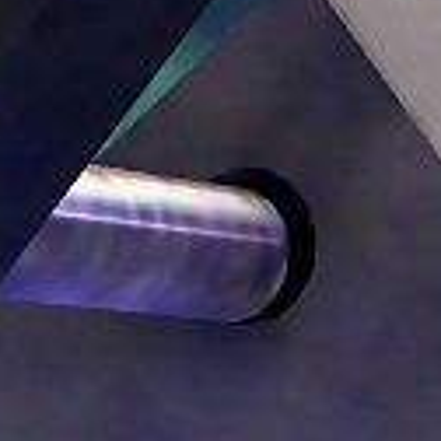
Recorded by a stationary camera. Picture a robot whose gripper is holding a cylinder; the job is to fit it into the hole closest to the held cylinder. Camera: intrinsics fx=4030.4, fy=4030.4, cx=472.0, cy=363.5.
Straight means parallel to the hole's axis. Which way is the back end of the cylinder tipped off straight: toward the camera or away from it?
The back end is tipped away from the camera.
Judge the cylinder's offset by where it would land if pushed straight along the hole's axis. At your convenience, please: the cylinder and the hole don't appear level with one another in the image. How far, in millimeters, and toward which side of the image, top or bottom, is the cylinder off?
Toward the bottom, 0.8 mm
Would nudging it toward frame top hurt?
No
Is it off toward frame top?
No
